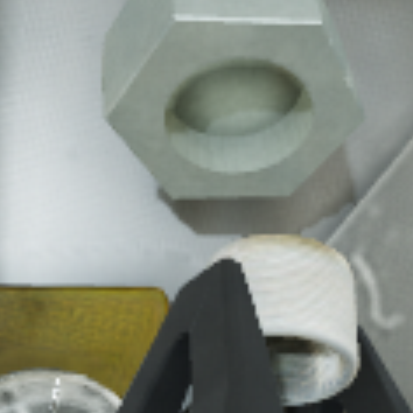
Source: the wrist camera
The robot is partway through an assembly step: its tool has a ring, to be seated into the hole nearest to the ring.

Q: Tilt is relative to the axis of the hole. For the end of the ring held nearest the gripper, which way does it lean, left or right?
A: left
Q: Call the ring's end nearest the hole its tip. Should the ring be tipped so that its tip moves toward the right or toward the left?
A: Its tip should move toward the left.
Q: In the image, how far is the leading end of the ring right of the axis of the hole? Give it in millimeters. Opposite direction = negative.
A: 2.4
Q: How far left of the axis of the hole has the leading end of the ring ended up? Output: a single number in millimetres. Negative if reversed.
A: -2.4
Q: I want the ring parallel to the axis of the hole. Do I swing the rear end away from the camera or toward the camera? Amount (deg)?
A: toward, 1°
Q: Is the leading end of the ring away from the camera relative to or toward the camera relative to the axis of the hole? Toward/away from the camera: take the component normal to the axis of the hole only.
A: away
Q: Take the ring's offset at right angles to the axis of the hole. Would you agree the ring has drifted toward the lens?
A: No
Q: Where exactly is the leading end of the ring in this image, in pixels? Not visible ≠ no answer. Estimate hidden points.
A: (278, 279)
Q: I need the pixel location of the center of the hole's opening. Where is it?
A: (239, 119)
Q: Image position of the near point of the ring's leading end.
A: (270, 232)
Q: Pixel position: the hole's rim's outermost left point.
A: (165, 131)
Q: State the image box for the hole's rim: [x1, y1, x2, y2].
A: [164, 58, 313, 172]
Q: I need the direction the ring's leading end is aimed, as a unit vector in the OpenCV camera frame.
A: [0.00, -0.79, 0.61]
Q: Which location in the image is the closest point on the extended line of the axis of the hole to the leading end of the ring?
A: (261, 253)
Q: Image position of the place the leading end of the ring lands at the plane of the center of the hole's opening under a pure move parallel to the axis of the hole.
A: (255, 147)
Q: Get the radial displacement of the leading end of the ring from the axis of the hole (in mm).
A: 9.2 mm
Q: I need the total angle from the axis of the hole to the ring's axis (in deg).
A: 9°
